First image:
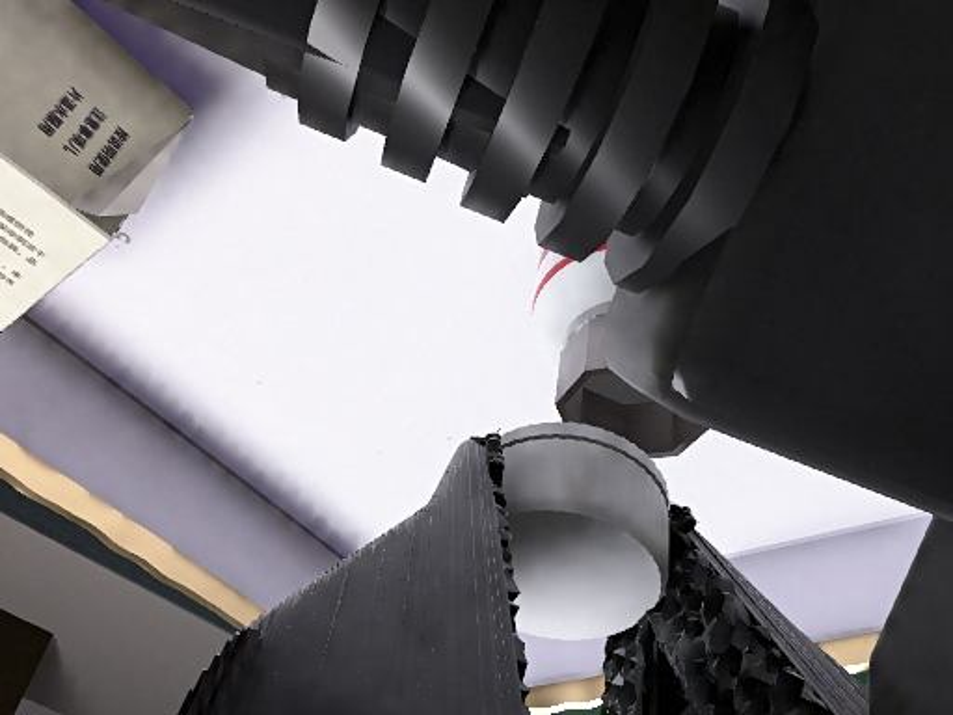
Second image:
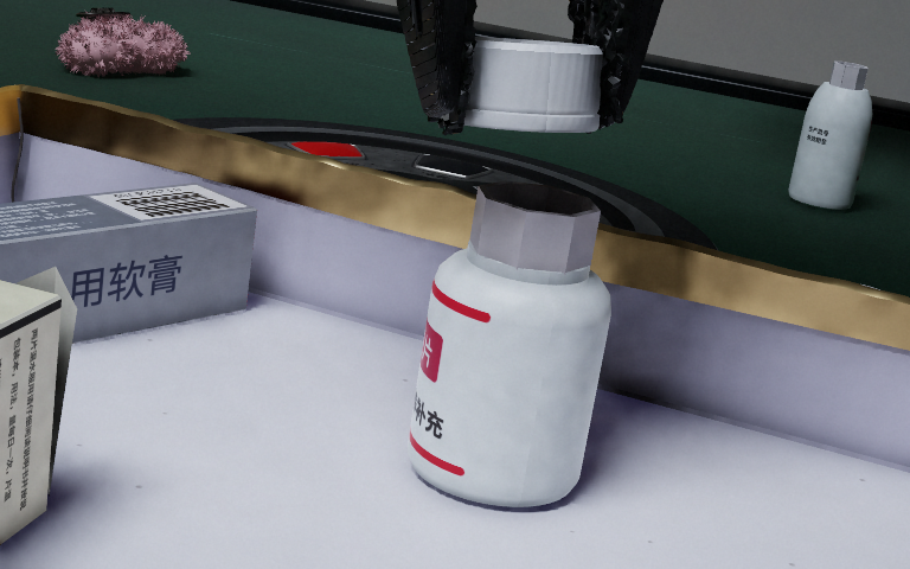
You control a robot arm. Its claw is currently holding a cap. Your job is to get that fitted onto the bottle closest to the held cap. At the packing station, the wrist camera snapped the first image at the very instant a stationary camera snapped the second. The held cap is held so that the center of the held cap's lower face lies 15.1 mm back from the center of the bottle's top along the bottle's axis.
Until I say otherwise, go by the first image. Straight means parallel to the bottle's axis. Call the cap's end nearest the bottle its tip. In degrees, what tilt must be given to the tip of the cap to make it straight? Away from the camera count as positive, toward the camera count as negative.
-8°
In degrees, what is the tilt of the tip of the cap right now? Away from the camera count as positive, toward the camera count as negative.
+8°
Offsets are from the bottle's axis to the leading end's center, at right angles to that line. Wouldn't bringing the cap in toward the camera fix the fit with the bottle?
Yes
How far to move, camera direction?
1.2 mm toward the camera.
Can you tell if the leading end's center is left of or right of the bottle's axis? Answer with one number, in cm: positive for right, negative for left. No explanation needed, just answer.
-0.94
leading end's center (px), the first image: (565, 494)
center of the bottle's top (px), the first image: (633, 415)
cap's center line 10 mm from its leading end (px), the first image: (560, 548)
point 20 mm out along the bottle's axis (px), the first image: (629, 524)
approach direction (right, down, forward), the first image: [0.14, -0.73, 0.67]
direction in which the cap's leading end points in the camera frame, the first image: [0.15, -0.62, 0.77]
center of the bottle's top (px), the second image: (539, 198)
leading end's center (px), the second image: (518, 124)
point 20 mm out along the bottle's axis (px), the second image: (556, 97)
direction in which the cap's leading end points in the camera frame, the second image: [-0.06, 0.98, 0.19]
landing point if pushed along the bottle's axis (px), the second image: (505, 201)
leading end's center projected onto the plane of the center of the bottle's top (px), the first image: (572, 415)
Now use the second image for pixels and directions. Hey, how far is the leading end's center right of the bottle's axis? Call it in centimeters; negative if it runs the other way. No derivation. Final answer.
-0.62
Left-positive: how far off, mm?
6.2 mm
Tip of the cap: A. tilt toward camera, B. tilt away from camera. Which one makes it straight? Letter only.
B
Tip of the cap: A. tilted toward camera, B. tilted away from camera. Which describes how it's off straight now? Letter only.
A
